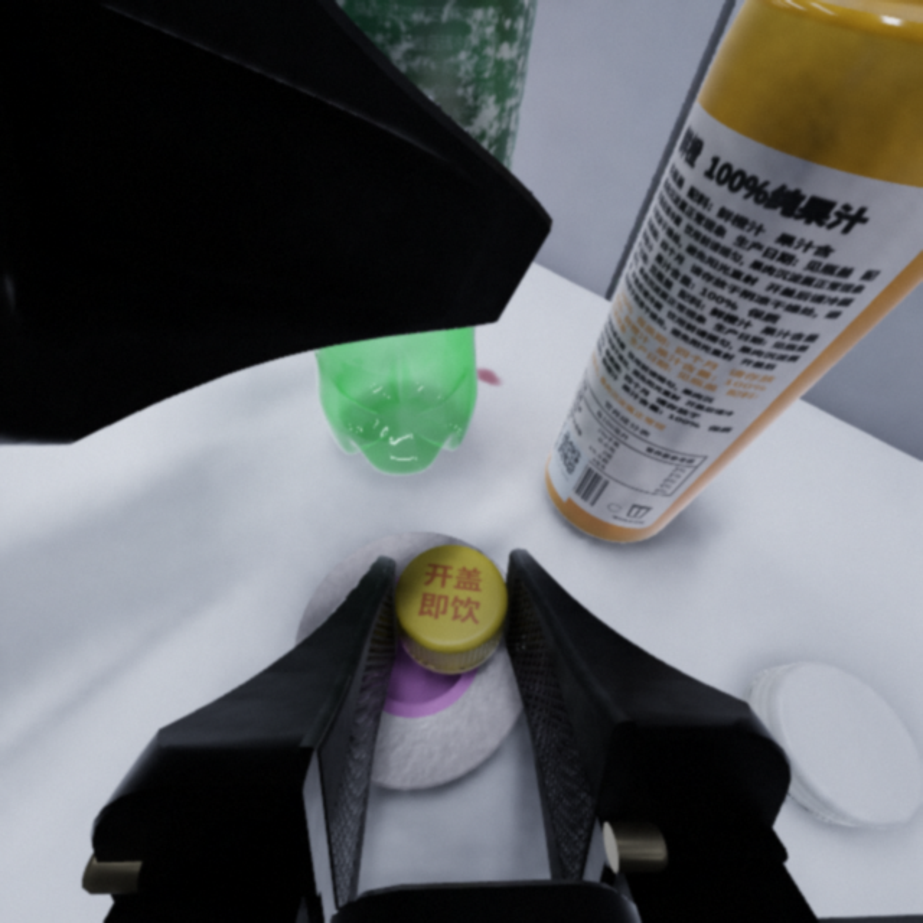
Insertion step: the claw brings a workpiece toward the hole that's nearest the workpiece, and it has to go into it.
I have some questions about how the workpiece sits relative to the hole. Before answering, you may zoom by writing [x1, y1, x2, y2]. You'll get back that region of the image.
[310, 490, 580, 760]
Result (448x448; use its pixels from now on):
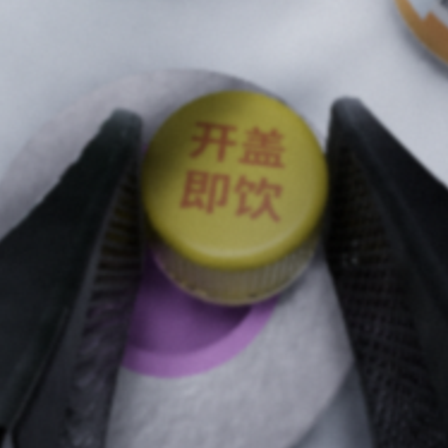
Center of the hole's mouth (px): x=176, y=247
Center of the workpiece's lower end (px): x=233, y=211
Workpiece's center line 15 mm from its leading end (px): x=234, y=173
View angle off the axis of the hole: 12 deg
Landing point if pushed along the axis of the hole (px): x=231, y=218

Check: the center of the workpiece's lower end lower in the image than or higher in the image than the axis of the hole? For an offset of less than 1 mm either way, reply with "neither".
Higher

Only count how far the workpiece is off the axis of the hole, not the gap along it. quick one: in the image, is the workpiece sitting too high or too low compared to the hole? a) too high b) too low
a

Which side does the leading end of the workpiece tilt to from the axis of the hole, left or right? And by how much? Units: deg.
Right, 2 deg

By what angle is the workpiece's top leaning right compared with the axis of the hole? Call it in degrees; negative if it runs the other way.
-2

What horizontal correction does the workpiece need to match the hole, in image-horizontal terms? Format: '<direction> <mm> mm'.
left 9.7 mm

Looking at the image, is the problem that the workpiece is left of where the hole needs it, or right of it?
It's right of it.

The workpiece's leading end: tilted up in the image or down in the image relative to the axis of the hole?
Down

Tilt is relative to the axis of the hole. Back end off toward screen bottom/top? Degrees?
Toward screen top, 7°
